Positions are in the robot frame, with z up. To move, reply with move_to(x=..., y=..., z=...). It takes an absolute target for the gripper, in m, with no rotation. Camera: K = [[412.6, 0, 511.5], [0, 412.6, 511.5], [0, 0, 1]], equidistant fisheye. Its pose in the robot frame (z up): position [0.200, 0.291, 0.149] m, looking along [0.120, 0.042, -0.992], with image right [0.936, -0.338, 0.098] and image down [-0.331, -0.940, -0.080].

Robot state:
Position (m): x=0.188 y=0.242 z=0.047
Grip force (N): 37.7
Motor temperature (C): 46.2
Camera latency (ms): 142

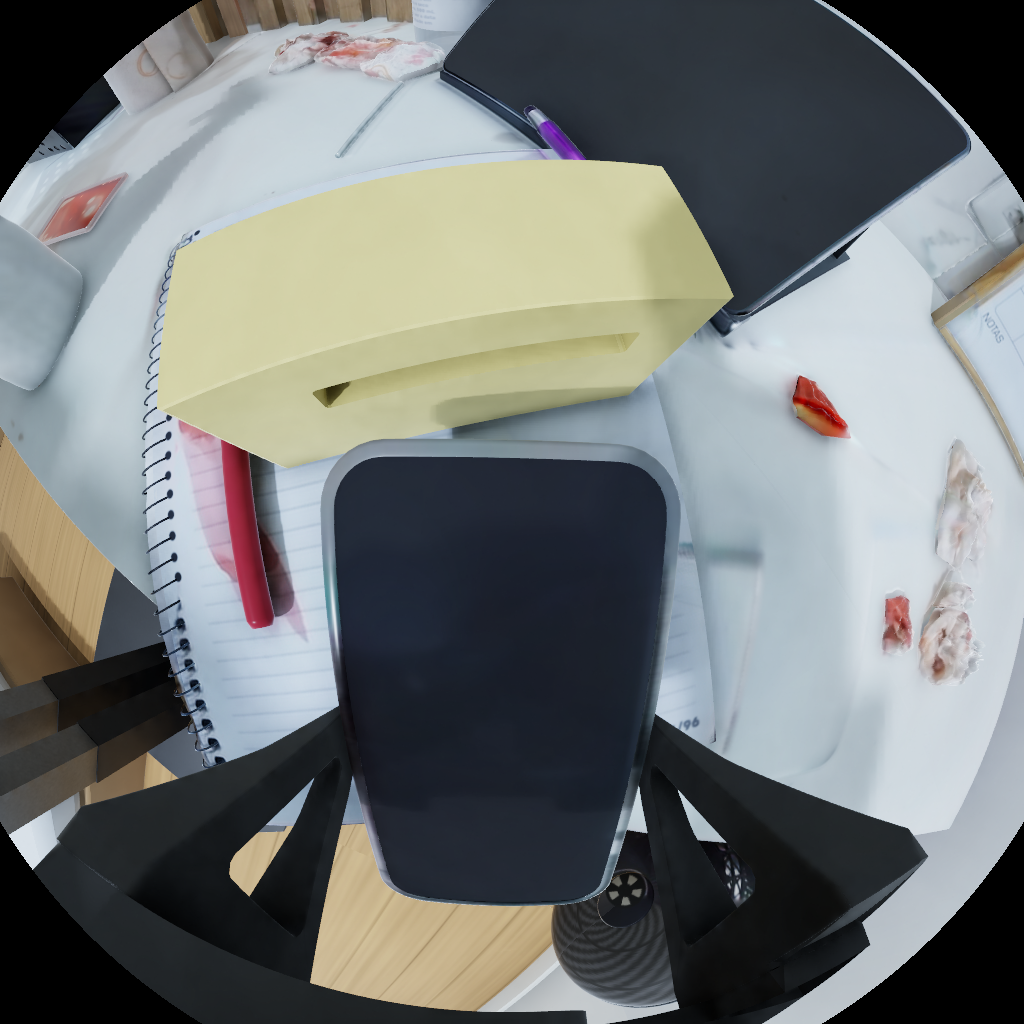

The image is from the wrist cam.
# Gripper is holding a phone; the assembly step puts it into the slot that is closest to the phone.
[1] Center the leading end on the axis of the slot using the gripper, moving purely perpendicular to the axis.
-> move_to(x=0.188, y=0.242, z=0.042)
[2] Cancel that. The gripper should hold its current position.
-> move_to(x=0.188, y=0.242, z=0.047)
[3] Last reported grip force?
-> 37.7 N
